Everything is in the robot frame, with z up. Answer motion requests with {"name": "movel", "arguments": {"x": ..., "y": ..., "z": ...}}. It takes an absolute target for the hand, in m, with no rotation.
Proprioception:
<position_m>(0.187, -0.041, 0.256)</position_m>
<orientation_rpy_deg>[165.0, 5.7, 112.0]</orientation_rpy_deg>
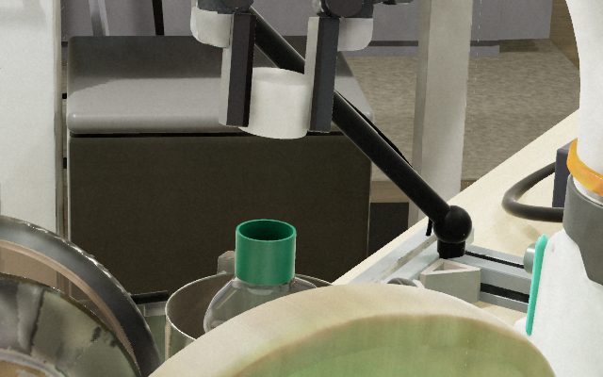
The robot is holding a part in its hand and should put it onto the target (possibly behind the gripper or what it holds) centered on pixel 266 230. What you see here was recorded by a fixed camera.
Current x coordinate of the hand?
0.187
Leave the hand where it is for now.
{"name": "movel", "arguments": {"x": 0.187, "y": -0.041, "z": 0.256}}
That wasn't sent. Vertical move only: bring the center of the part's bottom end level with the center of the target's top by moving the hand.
{"name": "movel", "arguments": {"x": 0.187, "y": -0.041, "z": 0.221}}
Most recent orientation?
[165.0, 5.7, 112.0]
